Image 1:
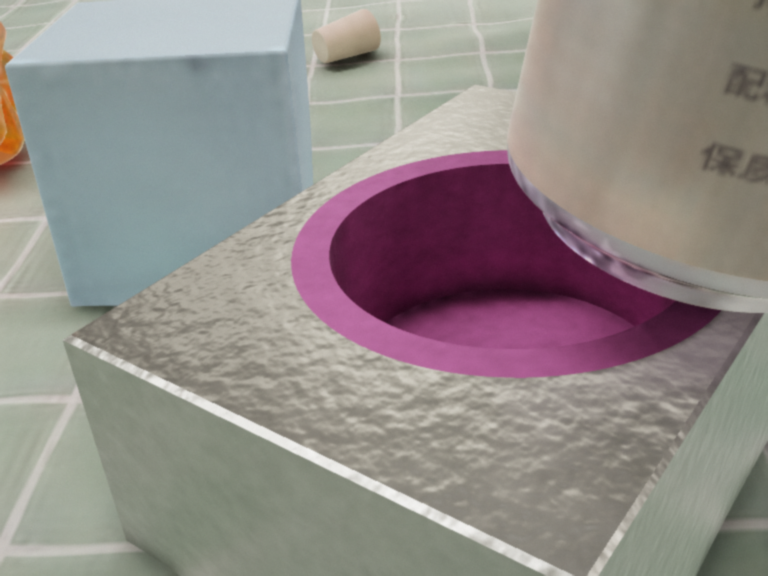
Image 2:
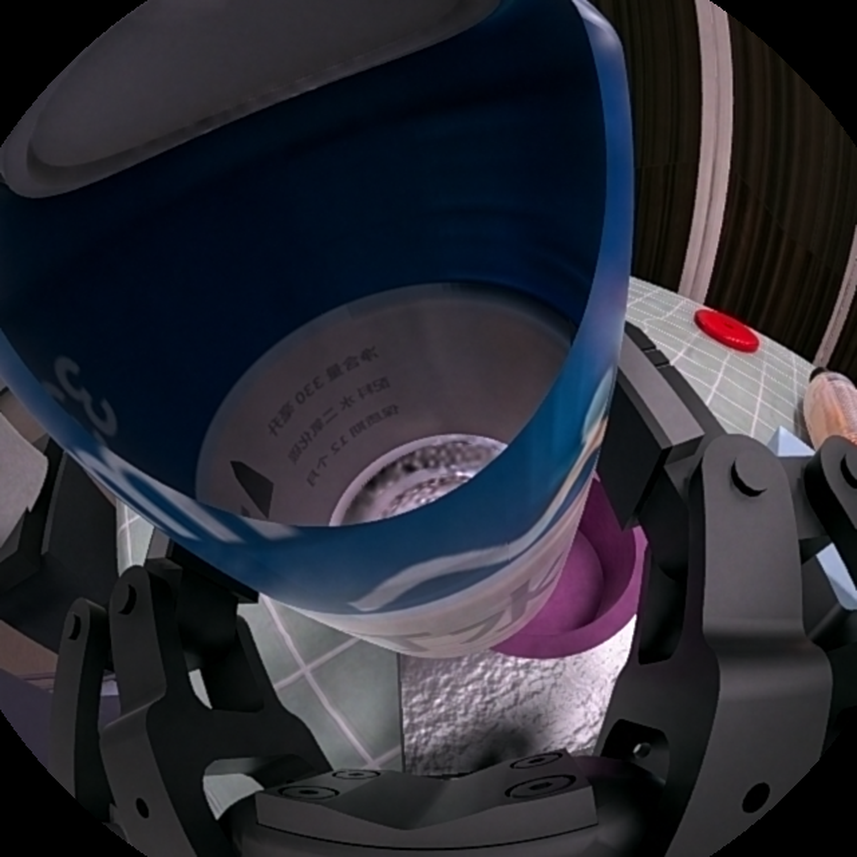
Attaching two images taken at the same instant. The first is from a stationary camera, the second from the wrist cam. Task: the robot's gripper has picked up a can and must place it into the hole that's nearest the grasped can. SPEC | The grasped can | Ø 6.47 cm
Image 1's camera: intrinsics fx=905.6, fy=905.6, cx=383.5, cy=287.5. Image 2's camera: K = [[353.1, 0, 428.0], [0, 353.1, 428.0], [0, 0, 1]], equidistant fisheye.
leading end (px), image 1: (683, 228)
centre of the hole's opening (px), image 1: (508, 241)
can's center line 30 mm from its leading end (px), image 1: (746, 57)
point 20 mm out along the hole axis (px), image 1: (509, 142)
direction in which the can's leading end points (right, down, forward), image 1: [-0.13, 0.82, 0.55]
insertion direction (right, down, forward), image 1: [0.07, 0.84, 0.54]
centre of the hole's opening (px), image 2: (539, 533)
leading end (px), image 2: (446, 546)
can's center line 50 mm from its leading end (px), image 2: (394, 432)
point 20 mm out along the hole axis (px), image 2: (553, 495)
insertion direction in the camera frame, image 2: [0.05, 0.75, 0.66]
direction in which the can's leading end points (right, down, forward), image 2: [0.22, 0.65, 0.73]
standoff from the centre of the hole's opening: 8 mm
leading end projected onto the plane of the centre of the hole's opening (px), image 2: (447, 560)
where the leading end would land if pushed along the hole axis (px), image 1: (678, 270)
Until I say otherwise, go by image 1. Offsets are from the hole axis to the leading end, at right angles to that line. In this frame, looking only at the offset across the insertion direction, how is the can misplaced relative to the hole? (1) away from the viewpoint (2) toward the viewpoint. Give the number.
2
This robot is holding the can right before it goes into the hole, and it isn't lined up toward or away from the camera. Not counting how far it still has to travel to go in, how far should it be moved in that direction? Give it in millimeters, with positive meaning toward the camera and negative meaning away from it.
-7 mm
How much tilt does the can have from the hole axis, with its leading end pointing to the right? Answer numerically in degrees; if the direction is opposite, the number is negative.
-11.3
